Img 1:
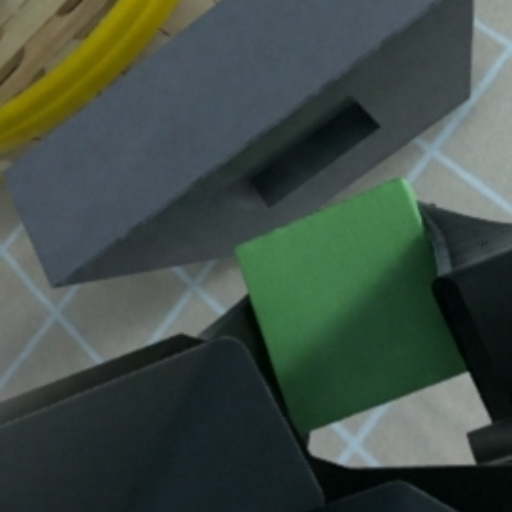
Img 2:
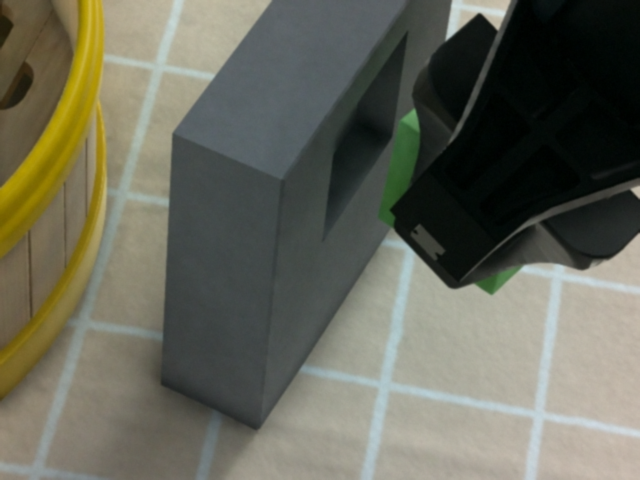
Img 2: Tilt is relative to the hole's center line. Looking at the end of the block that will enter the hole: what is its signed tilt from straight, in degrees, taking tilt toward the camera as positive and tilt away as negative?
-7°

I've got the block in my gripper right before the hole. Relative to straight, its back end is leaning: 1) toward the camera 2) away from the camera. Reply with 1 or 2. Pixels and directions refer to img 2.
1

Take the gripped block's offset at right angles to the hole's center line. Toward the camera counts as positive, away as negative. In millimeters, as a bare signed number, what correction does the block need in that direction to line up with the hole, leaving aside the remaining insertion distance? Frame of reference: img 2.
-5.6

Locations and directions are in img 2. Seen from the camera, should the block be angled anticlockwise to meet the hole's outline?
Yes

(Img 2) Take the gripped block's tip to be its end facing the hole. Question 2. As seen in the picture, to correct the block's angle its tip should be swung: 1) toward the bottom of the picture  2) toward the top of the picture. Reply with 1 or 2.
1

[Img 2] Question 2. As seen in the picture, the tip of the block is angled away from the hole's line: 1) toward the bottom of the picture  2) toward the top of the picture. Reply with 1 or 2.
2

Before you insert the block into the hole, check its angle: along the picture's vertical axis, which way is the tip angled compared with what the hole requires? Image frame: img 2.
Up

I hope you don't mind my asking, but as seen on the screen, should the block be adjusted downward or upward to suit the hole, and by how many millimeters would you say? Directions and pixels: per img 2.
Downward, 7.0 mm

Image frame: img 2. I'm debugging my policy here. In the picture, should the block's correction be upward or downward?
Downward
